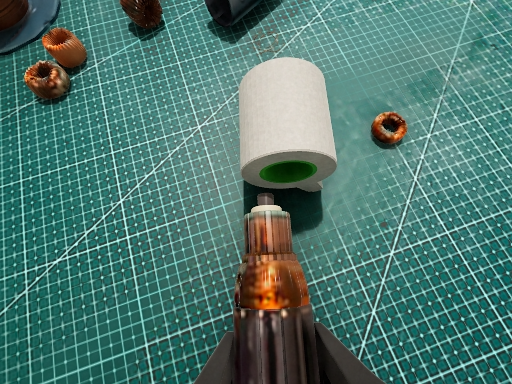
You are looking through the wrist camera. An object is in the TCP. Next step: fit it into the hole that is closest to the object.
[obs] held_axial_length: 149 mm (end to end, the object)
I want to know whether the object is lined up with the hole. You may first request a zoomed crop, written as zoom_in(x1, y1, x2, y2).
zoom_in(90, 50, 390, 350)
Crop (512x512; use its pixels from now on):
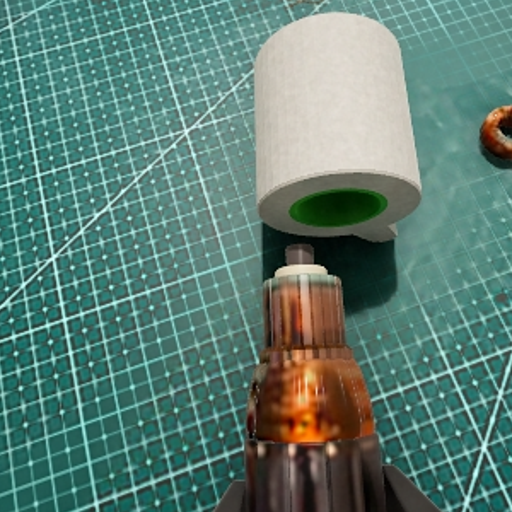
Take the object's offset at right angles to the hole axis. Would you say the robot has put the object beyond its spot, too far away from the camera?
Yes
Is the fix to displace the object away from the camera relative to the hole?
No
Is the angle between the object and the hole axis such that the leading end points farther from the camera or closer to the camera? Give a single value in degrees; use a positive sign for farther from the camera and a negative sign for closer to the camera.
-1.7
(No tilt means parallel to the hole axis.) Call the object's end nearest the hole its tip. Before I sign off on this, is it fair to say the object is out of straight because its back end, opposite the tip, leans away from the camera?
Yes
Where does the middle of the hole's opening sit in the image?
(338, 209)
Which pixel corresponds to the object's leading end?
(299, 246)
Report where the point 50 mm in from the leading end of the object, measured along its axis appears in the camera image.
(312, 467)
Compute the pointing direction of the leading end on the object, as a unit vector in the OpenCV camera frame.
[-0.05, -0.96, 0.29]
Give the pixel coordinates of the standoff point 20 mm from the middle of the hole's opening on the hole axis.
(345, 290)
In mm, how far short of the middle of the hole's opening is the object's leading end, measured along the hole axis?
7.2 mm
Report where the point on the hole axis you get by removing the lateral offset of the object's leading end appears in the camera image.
(340, 237)
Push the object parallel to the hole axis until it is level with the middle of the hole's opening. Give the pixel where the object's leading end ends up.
(297, 220)
